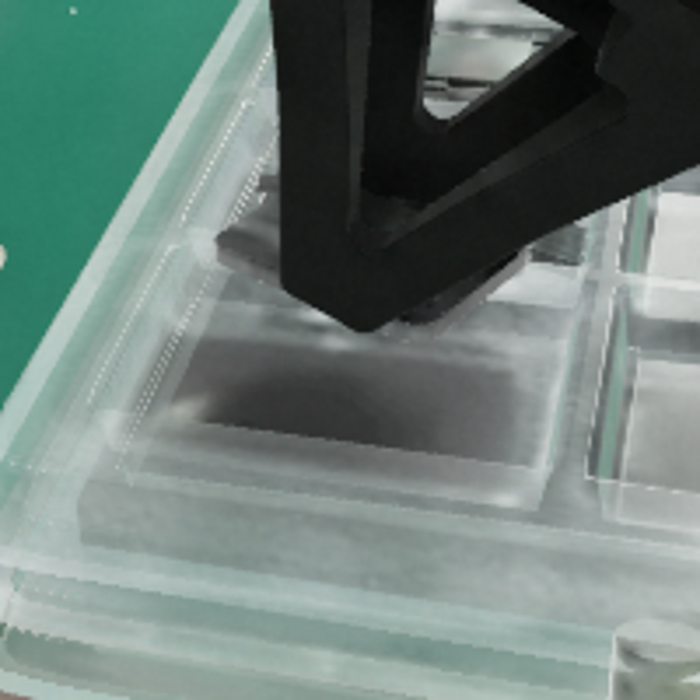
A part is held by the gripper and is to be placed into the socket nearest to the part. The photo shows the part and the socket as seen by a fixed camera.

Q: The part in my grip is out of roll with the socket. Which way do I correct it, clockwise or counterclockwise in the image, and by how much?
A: Counterclockwise, by 24°.
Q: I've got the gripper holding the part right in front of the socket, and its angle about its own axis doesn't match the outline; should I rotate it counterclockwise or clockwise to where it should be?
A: Rotate it 24° counterclockwise.
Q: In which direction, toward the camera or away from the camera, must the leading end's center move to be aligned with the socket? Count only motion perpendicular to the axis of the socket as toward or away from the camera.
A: Toward
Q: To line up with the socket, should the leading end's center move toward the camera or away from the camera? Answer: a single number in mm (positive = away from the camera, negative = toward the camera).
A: -8.4
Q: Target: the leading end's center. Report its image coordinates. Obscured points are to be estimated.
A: (369, 259)
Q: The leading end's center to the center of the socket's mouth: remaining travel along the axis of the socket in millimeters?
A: 9.5 mm
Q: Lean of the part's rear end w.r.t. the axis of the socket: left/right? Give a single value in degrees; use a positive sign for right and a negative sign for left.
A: 1
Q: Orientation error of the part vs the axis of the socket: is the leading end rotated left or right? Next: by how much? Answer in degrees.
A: Left, 1°
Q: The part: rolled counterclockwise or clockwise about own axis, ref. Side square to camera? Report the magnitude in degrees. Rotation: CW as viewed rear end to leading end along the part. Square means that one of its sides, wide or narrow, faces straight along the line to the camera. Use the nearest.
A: Clockwise, 33°
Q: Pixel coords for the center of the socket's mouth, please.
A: (346, 345)
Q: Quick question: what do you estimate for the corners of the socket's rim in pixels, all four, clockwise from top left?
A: (177, 242), (586, 286), (550, 470), (91, 407)
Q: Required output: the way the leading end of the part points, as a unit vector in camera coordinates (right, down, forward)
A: [0.05, 0.79, 0.61]
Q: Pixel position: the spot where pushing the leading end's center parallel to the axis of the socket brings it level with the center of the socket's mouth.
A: (368, 313)
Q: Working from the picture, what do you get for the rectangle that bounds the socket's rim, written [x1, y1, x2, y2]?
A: [91, 242, 586, 470]
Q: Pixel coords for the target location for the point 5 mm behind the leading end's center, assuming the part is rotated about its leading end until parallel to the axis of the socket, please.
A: (370, 230)
